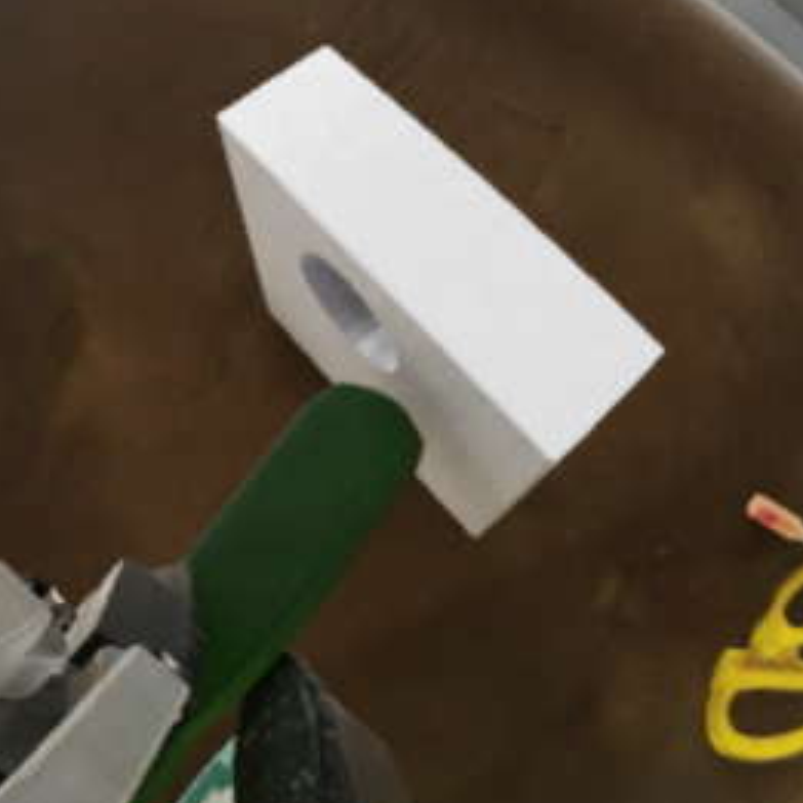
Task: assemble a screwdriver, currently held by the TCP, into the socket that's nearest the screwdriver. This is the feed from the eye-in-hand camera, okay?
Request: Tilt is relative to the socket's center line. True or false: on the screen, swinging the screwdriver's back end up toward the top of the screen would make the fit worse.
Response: False
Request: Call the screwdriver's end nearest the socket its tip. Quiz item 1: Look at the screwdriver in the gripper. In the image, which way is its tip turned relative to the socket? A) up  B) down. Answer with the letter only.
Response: A
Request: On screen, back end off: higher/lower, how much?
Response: Lower, 11°
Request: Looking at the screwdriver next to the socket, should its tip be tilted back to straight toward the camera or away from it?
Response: Its tip should be tilted back toward the camera.
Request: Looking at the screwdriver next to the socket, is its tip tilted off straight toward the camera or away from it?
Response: Its tip is tilted off away from the camera.
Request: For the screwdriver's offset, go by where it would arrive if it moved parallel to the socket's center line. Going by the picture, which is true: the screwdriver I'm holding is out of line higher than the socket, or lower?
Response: lower
